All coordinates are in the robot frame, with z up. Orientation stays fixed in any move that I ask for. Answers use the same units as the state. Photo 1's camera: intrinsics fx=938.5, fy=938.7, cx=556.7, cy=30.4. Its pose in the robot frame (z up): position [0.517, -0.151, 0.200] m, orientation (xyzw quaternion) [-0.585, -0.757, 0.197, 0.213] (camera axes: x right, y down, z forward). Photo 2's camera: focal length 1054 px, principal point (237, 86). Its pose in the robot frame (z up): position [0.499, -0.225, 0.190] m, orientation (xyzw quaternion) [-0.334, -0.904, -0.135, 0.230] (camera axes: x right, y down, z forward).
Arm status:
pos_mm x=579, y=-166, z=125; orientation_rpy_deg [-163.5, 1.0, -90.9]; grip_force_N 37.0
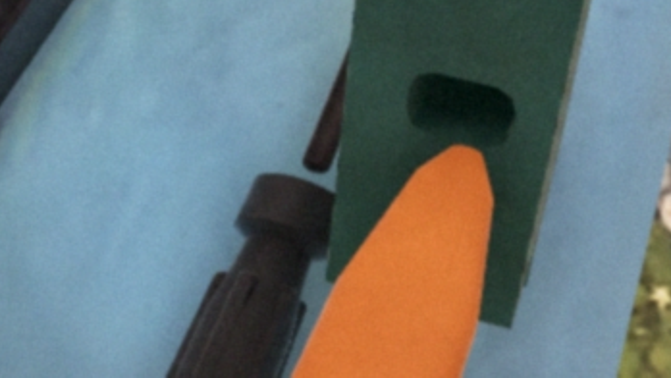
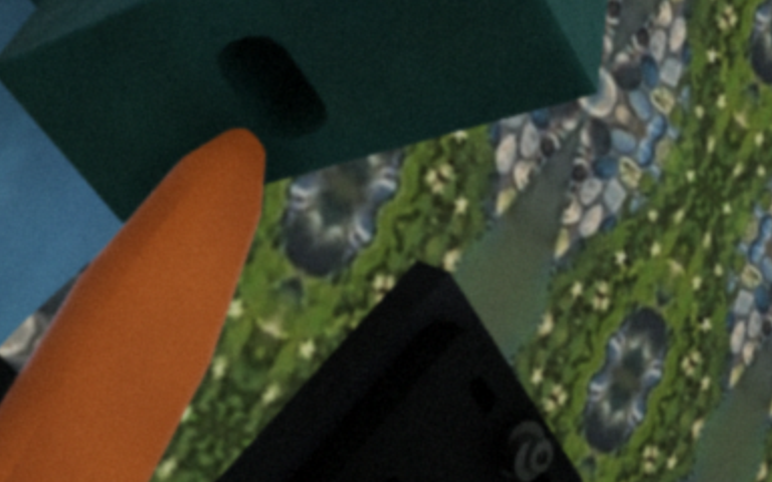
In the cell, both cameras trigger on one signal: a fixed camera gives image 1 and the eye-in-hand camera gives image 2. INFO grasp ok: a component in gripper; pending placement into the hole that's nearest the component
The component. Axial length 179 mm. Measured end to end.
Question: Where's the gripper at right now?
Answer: x=579, y=-166, z=125
